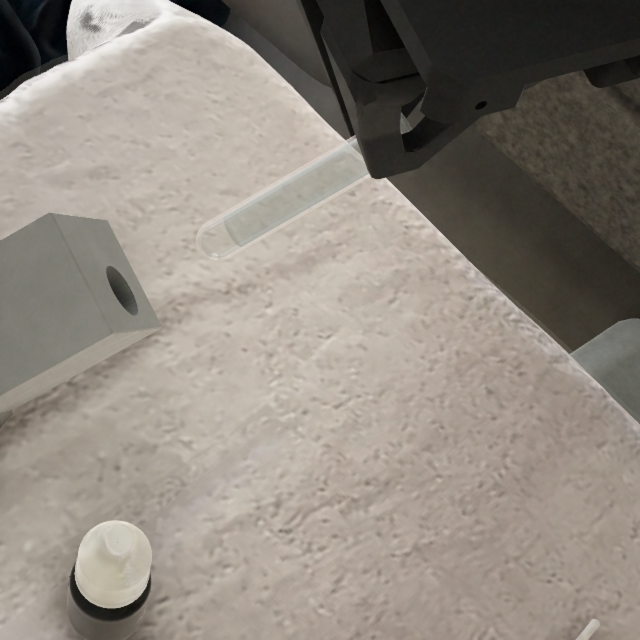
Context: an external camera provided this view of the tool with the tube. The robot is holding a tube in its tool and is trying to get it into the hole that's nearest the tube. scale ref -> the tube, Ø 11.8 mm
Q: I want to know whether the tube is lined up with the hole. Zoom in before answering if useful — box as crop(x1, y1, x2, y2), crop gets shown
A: crop(0, 80, 350, 430)
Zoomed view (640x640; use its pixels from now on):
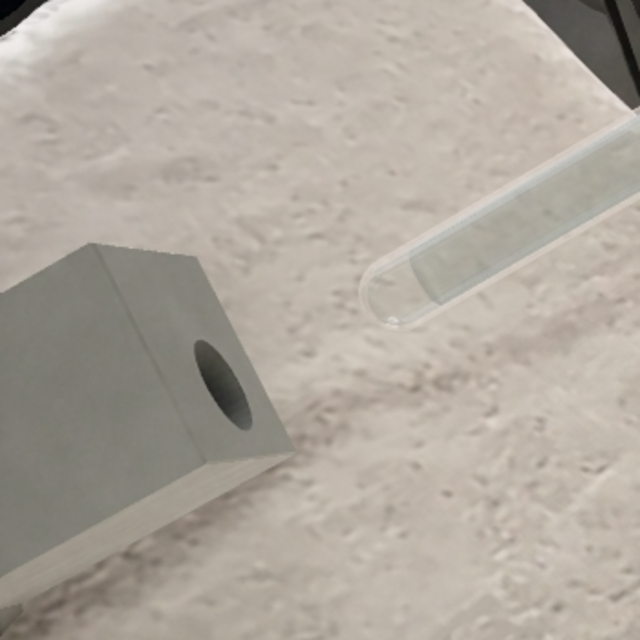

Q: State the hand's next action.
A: Tilt the tube's tail end 3 degrees to the far side, pivoting on its leading end. Move the tube 2.0 mm to the near side. Then guide it straight in.
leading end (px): [365, 312]
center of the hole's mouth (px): [223, 385]
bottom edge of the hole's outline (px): [249, 430]
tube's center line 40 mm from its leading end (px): [590, 181]
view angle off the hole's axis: 73 degrees
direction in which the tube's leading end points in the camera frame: [-0.85, 0.47, 0.23]
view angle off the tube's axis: 74 degrees
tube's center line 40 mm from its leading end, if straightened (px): [594, 184]
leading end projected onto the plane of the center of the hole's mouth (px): [229, 387]
